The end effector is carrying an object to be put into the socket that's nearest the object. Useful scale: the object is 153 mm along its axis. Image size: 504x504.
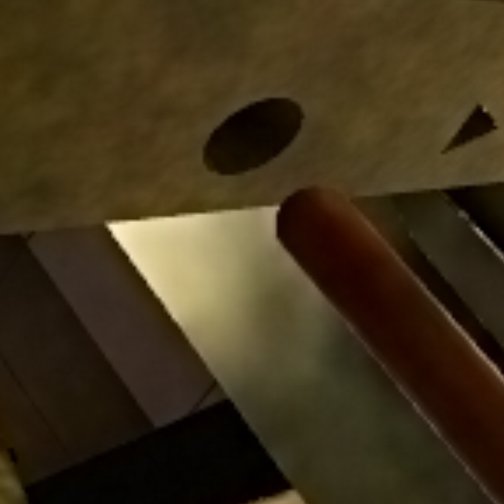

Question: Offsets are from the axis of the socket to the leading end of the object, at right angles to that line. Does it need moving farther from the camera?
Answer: No.
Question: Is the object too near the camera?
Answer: No
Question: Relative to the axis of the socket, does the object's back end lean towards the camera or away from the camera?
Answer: Towards
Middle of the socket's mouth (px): [254, 137]
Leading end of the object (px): [304, 210]
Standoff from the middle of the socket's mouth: 8.3 mm
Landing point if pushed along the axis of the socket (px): [262, 155]
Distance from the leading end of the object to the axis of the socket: 4.2 mm
